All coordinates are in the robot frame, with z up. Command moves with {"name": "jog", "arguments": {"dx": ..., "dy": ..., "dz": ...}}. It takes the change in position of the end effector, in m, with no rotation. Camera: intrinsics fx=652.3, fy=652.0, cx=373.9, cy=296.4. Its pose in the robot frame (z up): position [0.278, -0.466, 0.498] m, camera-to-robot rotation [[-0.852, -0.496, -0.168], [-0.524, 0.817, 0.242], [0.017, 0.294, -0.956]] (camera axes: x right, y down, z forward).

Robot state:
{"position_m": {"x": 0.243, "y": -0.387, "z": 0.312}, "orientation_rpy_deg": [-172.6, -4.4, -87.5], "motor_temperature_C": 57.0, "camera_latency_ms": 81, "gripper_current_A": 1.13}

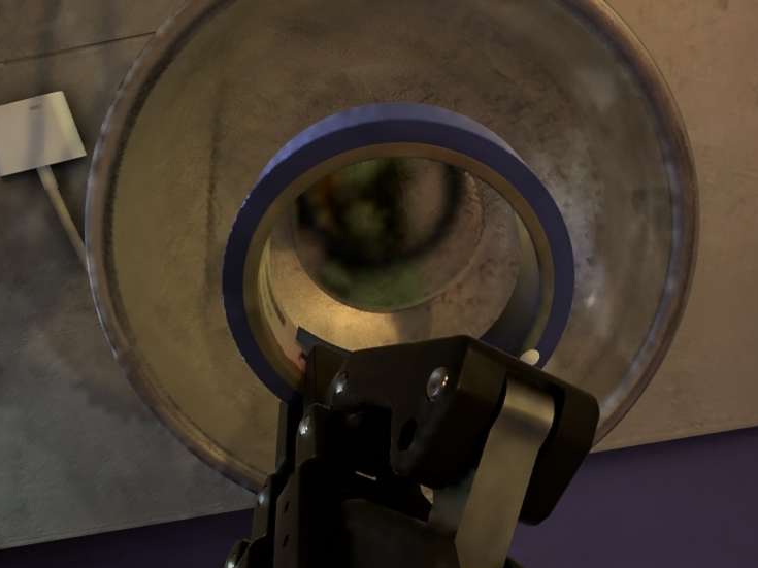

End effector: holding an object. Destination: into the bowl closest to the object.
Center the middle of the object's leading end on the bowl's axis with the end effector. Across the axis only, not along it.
{"name": "jog", "arguments": {"dx": -0.002, "dy": 0.003, "dz": 0.000}}
